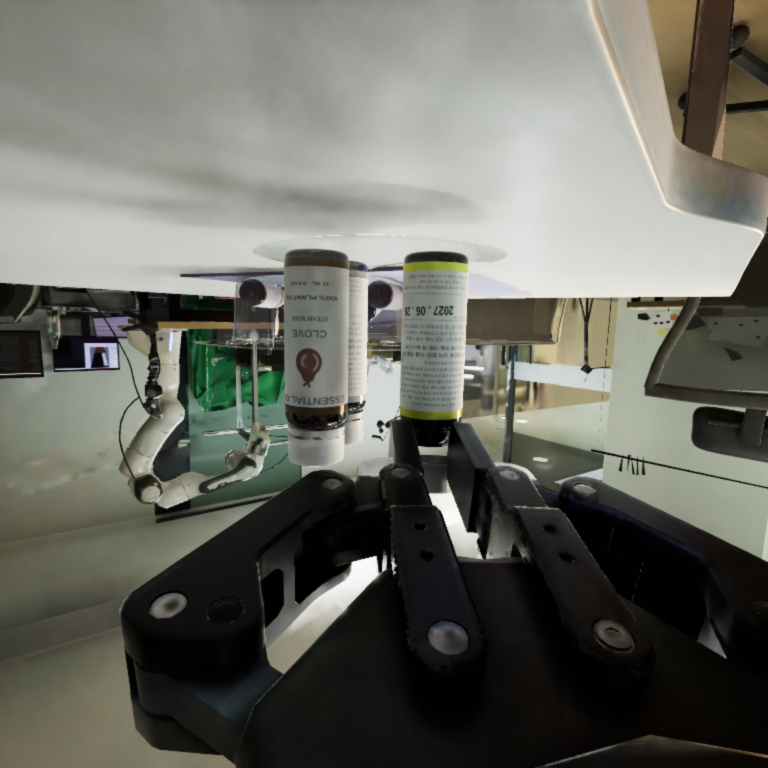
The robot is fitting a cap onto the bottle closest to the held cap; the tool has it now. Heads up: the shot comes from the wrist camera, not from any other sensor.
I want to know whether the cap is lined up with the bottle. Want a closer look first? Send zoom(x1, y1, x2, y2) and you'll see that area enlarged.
zoom(380, 390, 480, 490)
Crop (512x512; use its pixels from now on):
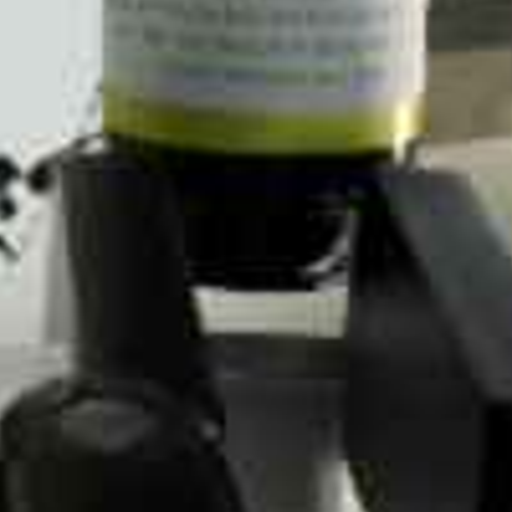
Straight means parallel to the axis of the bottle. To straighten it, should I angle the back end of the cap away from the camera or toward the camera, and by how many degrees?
Away from the camera, 17 degrees
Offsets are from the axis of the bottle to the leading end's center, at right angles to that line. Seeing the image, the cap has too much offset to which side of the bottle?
The left
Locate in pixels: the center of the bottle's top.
(253, 264)
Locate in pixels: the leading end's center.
(227, 333)
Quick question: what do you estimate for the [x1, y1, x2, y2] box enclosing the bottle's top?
[147, 238, 360, 293]
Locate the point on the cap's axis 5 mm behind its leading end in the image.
(226, 400)
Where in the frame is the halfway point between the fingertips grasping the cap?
(246, 288)
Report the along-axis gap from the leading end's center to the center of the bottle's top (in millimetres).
5 mm
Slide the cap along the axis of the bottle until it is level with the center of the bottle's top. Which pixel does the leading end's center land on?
(230, 264)
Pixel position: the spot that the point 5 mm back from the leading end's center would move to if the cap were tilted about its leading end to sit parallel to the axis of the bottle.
(225, 397)
